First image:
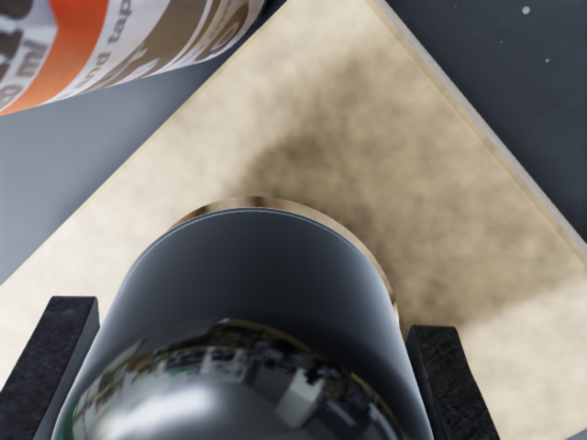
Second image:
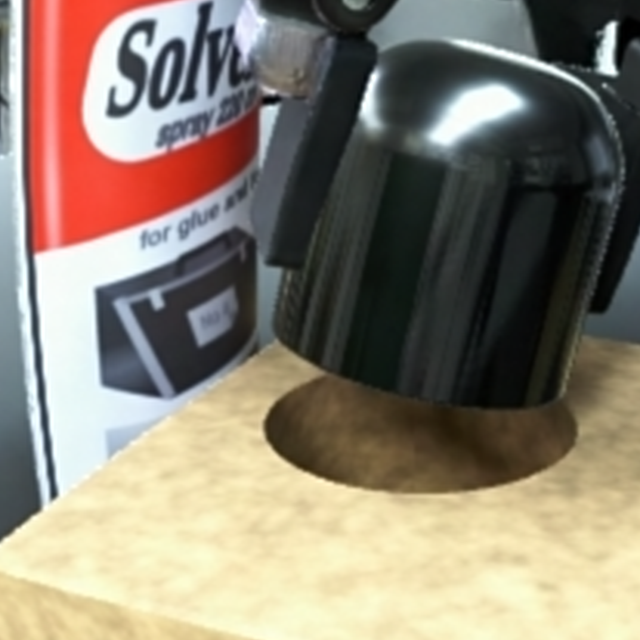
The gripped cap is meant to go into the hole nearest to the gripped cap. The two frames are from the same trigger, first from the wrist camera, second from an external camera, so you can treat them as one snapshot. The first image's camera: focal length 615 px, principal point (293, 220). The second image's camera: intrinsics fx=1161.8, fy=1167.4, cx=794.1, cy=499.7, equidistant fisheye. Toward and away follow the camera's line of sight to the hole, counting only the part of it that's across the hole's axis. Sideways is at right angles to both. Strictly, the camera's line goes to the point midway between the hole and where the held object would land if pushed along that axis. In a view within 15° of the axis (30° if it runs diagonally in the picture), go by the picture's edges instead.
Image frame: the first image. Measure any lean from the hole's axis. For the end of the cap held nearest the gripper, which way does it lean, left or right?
right
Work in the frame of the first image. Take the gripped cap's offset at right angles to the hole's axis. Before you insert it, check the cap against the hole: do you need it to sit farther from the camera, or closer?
Farther
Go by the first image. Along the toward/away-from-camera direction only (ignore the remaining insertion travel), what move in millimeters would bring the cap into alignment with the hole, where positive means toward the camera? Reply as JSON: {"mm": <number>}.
{"mm": -3}
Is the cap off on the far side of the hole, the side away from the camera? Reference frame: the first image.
No
